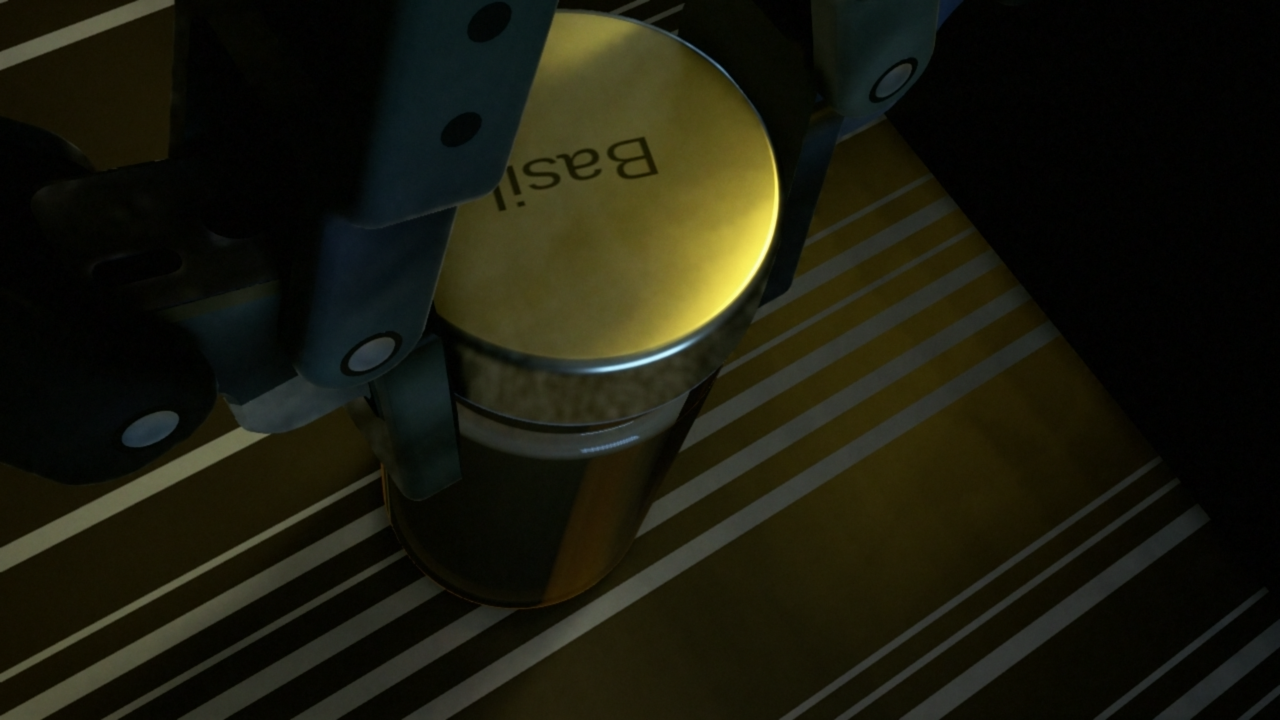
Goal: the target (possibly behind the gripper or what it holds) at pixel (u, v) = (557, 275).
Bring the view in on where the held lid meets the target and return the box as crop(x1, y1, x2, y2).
crop(300, 0, 950, 650)
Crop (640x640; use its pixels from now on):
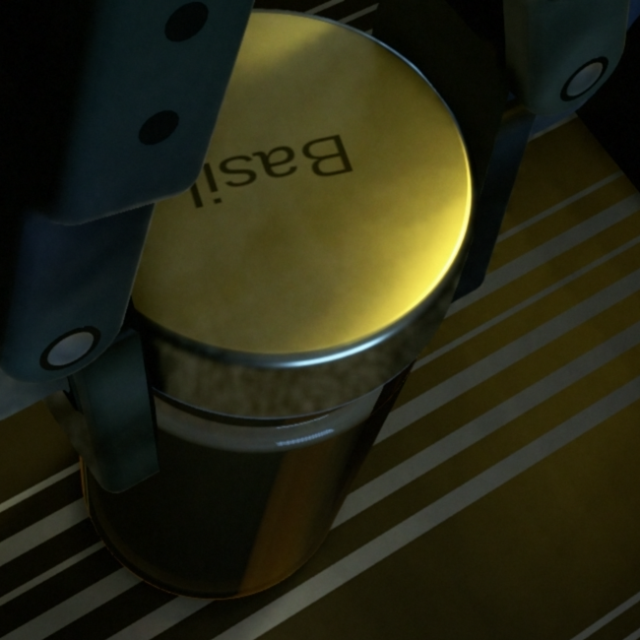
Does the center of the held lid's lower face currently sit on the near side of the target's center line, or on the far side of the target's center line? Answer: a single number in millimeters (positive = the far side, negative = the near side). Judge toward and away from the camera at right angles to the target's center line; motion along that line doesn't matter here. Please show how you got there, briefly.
Leading end at (264, 239), target at (253, 271)
Gap along the axis ≈ 8.6 mm
Pushed straight on, it lands at (256, 275)
Its miss has a component of 3.2 px to the near side
Scale that way ≈ 7.43 px/mm
Offset = 3.2 / 7.43 = 0.4 mm
Answer: -0.4
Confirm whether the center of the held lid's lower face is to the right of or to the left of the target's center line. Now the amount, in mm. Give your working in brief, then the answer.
Leading end at (264, 239), target at (253, 271)
Gap along the axis ≈ 8.6 mm
Pushed straight on, it lands at (256, 275)
Its miss has a component of 4.2 px right
Scale that way ≈ 8.46 px/mm
Offset = 4.2 / 8.46 = 0.5 mm
Answer: 0.5 mm right
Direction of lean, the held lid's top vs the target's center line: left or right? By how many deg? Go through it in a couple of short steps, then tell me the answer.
Leading end at (264, 239)
10 mm back along its center line: (267, 191)
If it were straight, that would be at (273, 193)
The difference has a component of 6.8 px left
At about 9.52 px/mm, that's 6.8 / 9.52 = 0.7 mm
Its top leans asin(0.7 / 10) = 4° that way, so its leading end points right
Answer: 4 degrees left
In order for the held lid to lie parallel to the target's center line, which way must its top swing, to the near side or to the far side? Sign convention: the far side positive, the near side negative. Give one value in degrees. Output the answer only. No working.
-1
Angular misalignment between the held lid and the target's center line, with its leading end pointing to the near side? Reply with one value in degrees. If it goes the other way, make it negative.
1
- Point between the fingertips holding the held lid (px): (260, 333)
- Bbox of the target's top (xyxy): [71, 122, 428, 438]
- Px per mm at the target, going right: 8.5
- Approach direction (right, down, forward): [-0.15, 0.41, 0.90]
